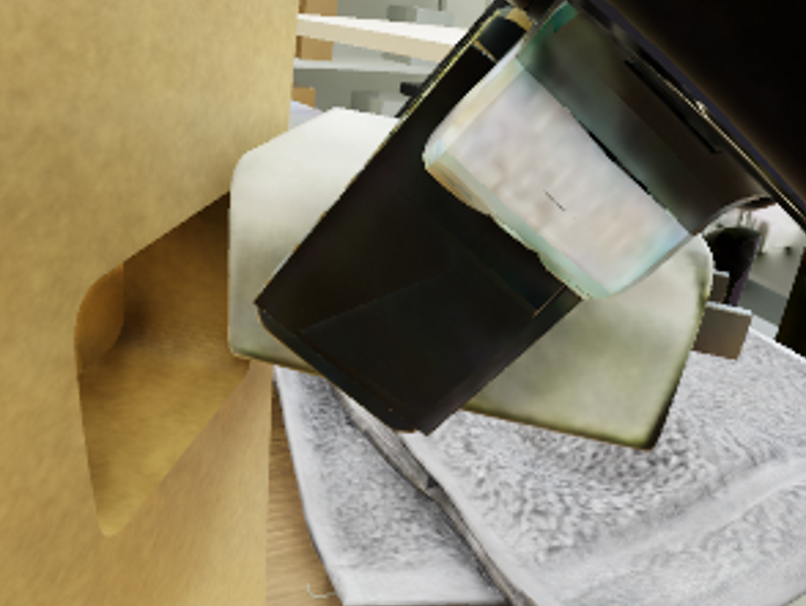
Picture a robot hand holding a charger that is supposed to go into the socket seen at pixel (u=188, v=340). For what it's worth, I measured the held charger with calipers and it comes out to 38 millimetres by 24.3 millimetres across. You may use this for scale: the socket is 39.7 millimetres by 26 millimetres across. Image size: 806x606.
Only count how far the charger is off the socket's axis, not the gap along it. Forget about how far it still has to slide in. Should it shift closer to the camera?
Yes

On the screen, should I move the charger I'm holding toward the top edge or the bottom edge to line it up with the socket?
bottom

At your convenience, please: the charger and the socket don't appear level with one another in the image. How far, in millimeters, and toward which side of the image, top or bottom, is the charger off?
Toward the top, 15.1 mm

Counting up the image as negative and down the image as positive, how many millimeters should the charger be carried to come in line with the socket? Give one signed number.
+15.1 mm
